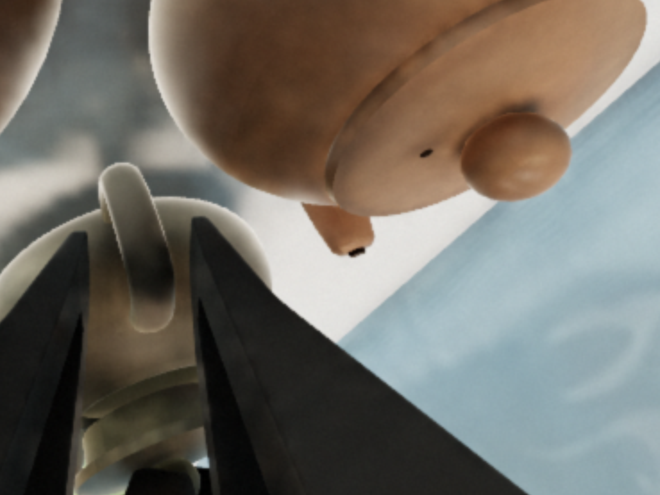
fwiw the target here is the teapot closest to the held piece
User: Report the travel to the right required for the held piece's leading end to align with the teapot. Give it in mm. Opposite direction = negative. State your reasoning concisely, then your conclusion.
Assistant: Leading end at [151, 413], teapot at [155, 396]
Gap along the axis ≈ 3.0 mm
Pushed straight in, it lands at [147, 401]
Its miss has a component of 9.1 px to the left
Scale that way ≈ 3.93 px/mm
Offset = 9.1 / 3.93 = 2.3 mm
=> 2.3
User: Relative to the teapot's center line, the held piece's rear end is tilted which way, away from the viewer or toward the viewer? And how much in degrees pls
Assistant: 1° toward
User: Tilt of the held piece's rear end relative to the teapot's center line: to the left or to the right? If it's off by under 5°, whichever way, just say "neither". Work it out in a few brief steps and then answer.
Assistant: Leading end at [151, 413]
10 mm back along its center line: [163, 457]
If it were straight, that would be at [163, 458]
The difference has a component of 0.6 px to the right
At about 4.18 px/mm, that's 0.6 / 4.18 = 0.1 mm
Its rear end leans asin(0.1 / 10) = 1° that way, so its leading end points to the left
=> neither
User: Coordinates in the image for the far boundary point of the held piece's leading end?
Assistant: [155, 429]
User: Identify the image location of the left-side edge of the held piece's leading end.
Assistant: [82, 440]
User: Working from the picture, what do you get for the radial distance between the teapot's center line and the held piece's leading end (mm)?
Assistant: 2.7
